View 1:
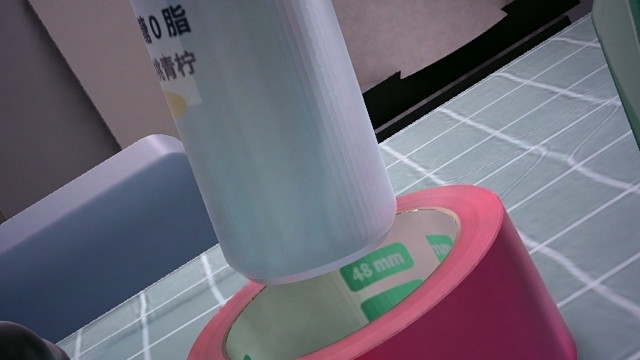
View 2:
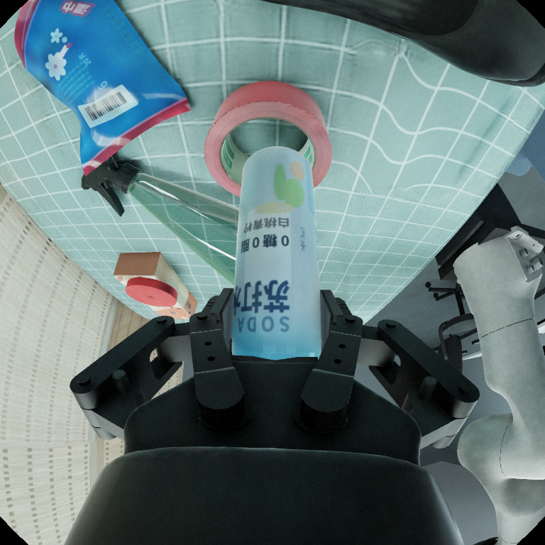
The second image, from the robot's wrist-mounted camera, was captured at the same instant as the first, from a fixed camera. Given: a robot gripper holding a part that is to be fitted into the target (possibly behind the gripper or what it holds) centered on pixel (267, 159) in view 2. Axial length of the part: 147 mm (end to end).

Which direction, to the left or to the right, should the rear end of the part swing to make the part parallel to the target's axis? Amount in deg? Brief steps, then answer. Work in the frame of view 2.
Leading end at [277, 165]
50 mm back along its center line: [277, 221]
If it were straight, that would be at [276, 212]
The difference has a component of 1.5 px to the right
At about 1.54 px/mm, that's 1.5 / 1.54 = 1.0 mm
Its rear end leans asin(1.0 / 50) = 1° that way, so its leading end points to the left
Answer: left, 1°

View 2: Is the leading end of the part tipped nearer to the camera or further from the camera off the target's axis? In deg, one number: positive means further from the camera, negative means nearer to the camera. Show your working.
Leading end at [277, 165]
50 mm back along its center line: [277, 221]
If it were straight, that would be at [276, 212]
The difference has a component of 9.8 px further from the camera
At about 1.0 px/mm, that's 9.8 / 1.0 = 9.8 mm
Its rear end leans asin(9.8 / 50) = 11° that way, so its leading end points nearer to the camera
Answer: -11
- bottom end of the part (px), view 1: [319, 253]
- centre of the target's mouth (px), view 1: [338, 282]
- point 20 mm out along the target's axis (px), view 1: [303, 223]
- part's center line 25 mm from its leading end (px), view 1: [291, 172]
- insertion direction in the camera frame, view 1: [0.49, 0.84, 0.25]
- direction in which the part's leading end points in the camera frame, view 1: [0.32, 0.93, 0.21]
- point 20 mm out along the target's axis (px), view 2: [266, 174]
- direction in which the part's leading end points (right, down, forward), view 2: [0.01, -0.96, 0.29]
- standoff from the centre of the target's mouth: 7.7 mm
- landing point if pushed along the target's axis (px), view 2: [277, 159]
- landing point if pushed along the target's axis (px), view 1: [332, 275]
